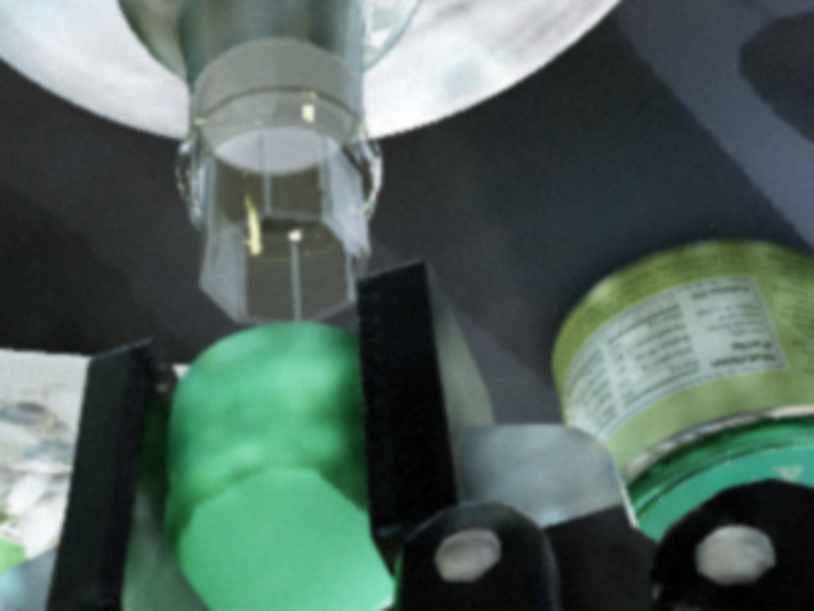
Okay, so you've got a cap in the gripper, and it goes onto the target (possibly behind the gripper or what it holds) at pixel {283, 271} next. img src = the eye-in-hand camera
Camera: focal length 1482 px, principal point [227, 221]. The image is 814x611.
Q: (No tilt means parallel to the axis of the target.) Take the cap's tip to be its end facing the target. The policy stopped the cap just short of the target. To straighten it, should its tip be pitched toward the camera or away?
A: Its tip should be pitched toward the camera.

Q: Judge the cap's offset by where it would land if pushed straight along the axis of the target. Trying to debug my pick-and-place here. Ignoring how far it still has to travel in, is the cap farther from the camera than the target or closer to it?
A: Closer

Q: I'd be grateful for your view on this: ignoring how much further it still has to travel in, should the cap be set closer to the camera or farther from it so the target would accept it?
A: farther

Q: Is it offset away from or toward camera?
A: Toward
